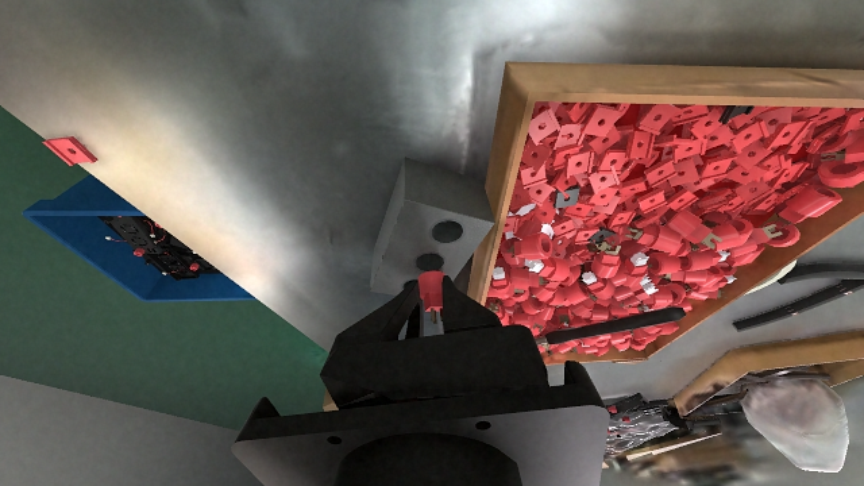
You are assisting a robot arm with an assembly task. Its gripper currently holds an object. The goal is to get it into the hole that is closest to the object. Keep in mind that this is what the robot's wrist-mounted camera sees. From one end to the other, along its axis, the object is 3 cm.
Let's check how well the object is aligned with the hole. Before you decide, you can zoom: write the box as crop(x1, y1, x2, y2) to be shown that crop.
crop(360, 230, 500, 370)
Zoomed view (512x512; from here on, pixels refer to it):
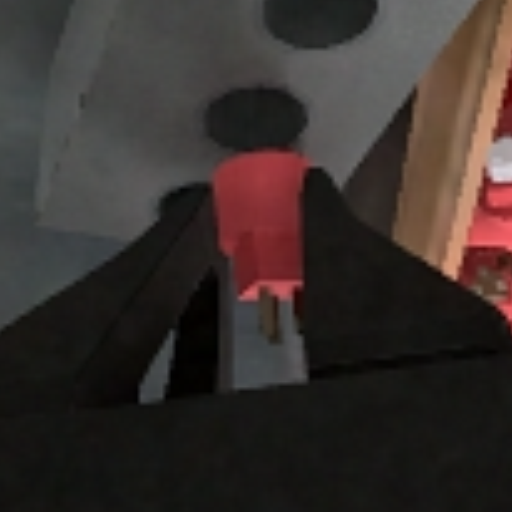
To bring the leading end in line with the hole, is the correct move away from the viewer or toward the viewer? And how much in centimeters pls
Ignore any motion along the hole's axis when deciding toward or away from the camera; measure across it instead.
Toward, 0.80 cm
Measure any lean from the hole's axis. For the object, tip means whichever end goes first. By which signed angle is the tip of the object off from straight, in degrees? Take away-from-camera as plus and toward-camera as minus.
-15°
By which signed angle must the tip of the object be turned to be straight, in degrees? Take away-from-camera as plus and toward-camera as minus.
+15°
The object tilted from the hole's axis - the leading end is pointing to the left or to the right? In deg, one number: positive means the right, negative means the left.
-2
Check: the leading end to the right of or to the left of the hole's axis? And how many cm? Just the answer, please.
Right, 0.06 cm
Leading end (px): [262, 167]
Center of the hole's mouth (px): [255, 120]
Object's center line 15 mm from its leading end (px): [271, 251]
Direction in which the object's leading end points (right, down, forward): [-0.10, -0.88, 0.46]
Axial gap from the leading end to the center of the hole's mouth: 0.41 cm
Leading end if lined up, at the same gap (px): [256, 139]
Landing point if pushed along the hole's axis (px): [260, 149]
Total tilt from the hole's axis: 15°
